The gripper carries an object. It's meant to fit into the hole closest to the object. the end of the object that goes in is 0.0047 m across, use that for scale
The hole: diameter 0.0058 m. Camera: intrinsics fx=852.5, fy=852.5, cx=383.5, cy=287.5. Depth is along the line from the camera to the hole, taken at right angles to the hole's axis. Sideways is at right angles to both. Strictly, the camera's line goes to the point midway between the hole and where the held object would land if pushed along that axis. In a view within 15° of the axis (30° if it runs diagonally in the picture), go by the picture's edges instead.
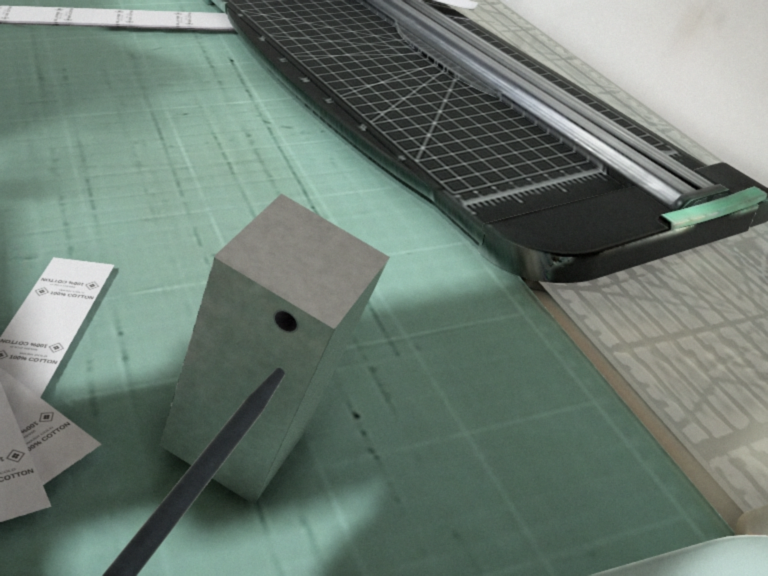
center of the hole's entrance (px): (285, 321)
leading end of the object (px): (280, 372)
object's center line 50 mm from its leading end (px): (148, 539)
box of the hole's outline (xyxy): [274, 311, 296, 331]
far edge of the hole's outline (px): (280, 328)
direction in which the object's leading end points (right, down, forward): [0.39, -0.53, 0.75]
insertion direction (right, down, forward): [0.39, -0.53, 0.75]
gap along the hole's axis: 0.0126 m
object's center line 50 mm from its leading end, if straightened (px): (148, 538)
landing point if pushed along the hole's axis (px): (305, 340)
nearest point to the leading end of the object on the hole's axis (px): (259, 352)
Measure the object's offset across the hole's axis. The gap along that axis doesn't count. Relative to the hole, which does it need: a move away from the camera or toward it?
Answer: toward
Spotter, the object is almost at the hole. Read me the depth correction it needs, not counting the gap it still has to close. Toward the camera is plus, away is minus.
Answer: +0.7 mm
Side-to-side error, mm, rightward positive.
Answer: 6.5 mm
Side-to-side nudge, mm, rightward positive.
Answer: -6.5 mm
